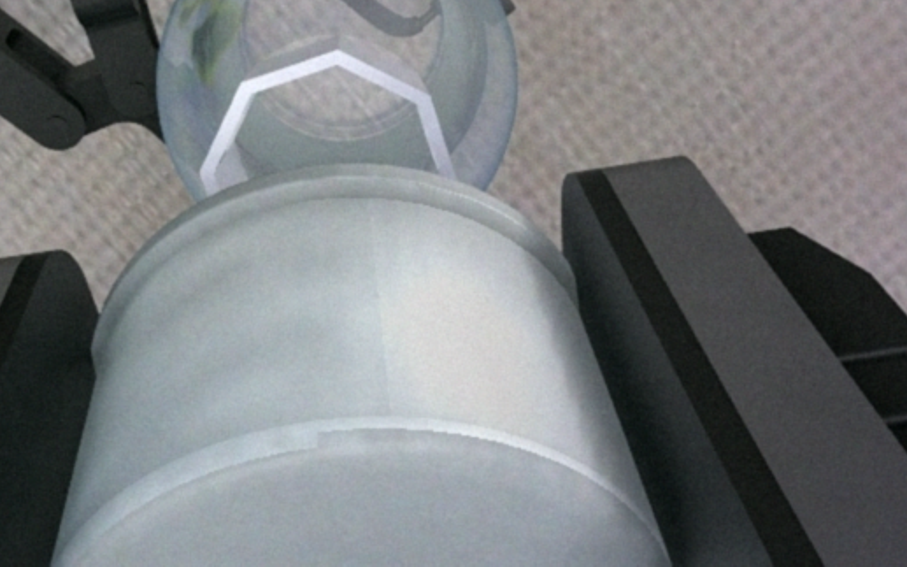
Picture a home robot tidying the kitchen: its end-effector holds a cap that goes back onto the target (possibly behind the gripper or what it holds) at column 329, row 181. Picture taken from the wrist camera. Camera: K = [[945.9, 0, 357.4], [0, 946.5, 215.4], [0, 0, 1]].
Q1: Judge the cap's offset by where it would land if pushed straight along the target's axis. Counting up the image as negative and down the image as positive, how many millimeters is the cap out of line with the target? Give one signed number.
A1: +5 mm
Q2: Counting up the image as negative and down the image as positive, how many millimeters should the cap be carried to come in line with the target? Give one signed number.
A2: -5 mm
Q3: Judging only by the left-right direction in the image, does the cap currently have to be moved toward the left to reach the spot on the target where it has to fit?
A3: Yes
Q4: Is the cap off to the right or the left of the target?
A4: It's off to the right.
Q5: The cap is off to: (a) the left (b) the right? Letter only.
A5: b
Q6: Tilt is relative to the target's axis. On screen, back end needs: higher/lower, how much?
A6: Higher, 17°
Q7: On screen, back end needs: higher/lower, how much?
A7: Higher, 17°
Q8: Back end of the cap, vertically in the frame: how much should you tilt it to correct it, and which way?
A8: 17°, up
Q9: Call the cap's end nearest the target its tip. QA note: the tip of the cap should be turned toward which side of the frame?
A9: Right
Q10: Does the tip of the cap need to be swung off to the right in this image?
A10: Yes.
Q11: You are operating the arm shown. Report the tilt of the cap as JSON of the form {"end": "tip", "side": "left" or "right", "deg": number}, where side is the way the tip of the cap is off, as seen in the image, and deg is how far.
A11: {"end": "tip", "side": "left", "deg": 2}
